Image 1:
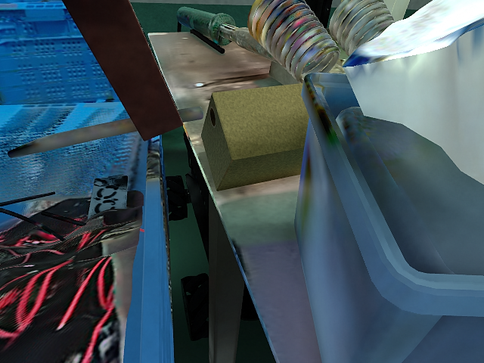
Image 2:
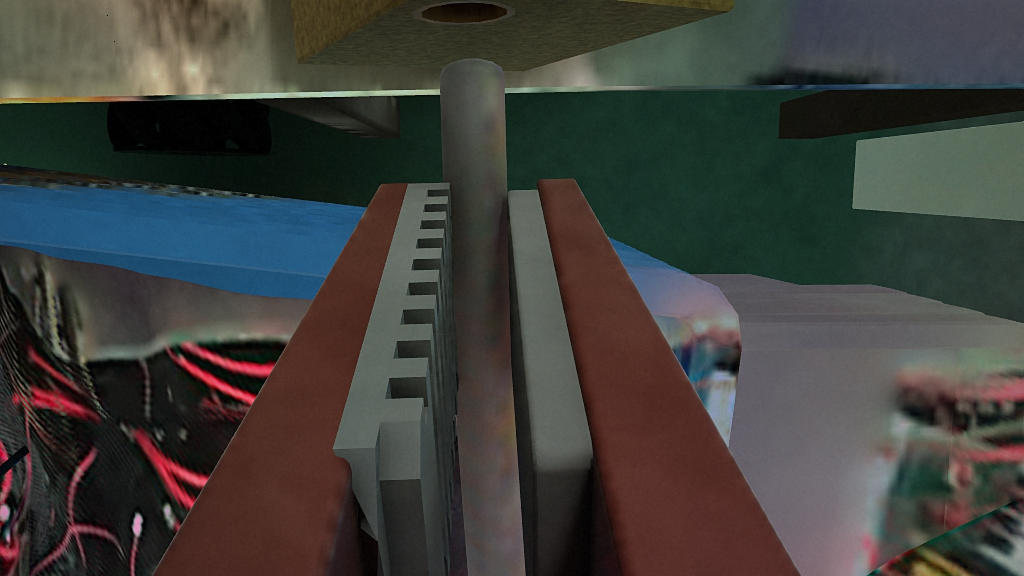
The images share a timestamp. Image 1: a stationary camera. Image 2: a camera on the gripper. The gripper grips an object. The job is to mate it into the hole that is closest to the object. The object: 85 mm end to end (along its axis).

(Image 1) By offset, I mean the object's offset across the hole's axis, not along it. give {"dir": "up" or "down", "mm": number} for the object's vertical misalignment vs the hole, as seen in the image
{"dir": "up", "mm": 3.0}
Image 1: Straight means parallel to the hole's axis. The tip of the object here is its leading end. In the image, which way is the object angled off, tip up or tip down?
Tip up
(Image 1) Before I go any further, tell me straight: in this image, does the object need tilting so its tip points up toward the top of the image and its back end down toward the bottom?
No
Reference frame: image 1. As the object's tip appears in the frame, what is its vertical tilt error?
Tip tilted up
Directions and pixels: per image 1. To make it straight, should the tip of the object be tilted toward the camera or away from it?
The tip should be tilted 3° away from the camera.
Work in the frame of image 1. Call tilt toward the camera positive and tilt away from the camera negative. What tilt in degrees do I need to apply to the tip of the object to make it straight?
-3°
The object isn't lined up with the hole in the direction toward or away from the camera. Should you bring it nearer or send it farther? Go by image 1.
Farther
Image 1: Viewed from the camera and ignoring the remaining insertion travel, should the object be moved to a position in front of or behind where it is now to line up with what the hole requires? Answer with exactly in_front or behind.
behind
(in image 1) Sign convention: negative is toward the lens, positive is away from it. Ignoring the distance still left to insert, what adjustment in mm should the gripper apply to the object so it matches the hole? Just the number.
2.1
